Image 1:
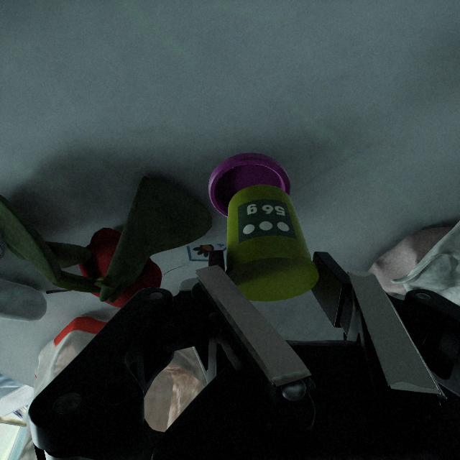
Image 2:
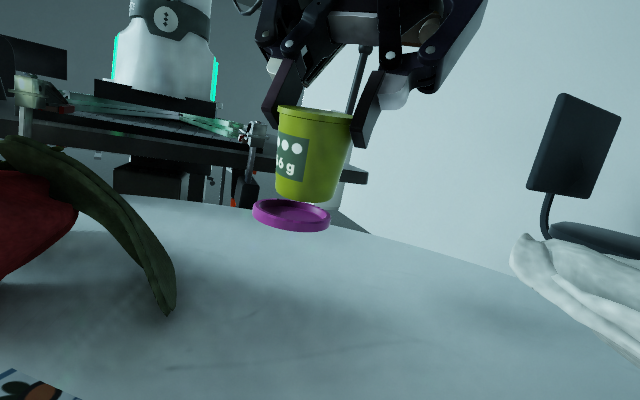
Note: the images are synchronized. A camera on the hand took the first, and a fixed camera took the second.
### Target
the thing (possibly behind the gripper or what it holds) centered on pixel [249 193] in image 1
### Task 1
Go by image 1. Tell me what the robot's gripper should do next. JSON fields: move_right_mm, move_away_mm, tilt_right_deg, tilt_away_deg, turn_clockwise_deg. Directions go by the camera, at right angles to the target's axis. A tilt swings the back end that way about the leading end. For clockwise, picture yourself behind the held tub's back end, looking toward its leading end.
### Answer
{"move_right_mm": -5.3, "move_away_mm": 0.1, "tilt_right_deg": 0, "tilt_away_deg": -8, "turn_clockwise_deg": 0}
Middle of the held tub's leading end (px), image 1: (259,205)
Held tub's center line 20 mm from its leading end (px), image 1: (262,233)
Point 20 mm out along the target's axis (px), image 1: (251,216)
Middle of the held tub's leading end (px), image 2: (304,192)
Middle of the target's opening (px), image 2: (293,208)
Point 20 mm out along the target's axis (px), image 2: (298,178)
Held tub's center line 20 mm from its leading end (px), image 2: (309,161)
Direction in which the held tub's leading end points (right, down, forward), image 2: [-0.15, 0.93, 0.34]
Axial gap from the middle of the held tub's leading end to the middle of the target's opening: 12 mm
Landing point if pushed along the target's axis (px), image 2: (301,210)
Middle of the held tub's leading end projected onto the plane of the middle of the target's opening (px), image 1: (258,192)
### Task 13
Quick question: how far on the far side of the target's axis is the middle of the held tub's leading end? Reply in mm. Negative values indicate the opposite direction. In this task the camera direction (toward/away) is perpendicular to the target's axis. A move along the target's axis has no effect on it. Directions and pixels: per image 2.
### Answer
-1
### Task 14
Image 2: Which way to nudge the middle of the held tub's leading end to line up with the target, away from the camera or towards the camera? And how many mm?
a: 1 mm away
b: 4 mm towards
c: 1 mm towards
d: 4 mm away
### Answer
a
